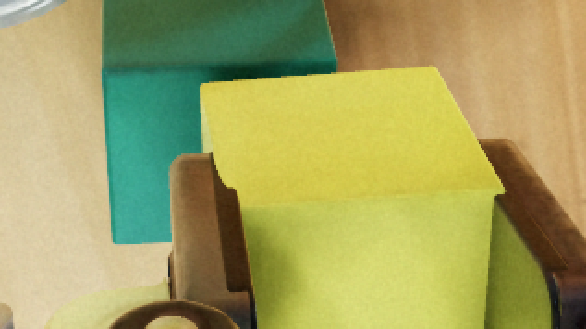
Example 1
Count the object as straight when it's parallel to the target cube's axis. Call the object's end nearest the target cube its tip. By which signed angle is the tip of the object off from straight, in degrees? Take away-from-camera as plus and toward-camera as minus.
+10°
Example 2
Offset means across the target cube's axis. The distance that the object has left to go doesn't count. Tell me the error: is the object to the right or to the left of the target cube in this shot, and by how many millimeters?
To the right, 12 millimeters
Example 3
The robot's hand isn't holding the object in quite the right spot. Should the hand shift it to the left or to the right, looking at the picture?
It should shift it to the left.
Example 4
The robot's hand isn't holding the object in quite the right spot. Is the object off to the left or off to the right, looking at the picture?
It's off to the right.
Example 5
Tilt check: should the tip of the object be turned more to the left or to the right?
right
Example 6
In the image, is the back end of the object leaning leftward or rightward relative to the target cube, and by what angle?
Rightward, 4°
